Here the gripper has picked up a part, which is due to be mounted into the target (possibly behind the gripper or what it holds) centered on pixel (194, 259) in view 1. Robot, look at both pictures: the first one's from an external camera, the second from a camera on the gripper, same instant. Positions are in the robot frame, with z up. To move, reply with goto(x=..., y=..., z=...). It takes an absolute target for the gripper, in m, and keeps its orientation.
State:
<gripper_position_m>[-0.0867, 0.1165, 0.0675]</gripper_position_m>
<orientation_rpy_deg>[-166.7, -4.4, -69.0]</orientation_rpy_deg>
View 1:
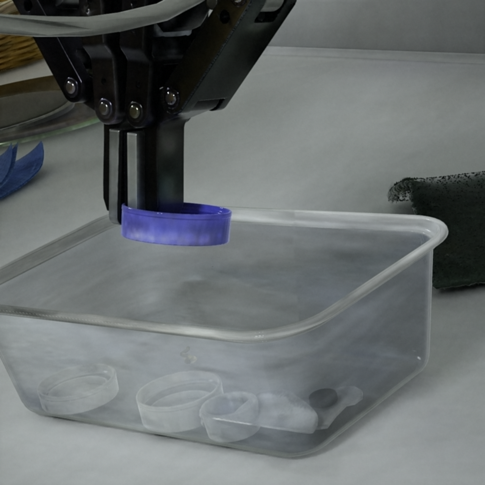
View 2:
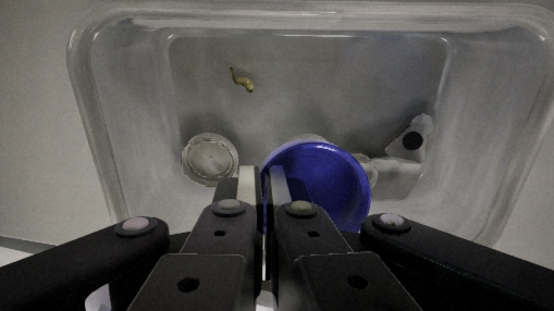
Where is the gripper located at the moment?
[-0.0867, 0.1165, 0.0675]

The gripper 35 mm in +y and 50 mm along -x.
goto(x=-0.1367, y=0.1515, z=0.0675)

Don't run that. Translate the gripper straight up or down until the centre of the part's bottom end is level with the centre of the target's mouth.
goto(x=-0.0867, y=0.1165, z=0.0570)
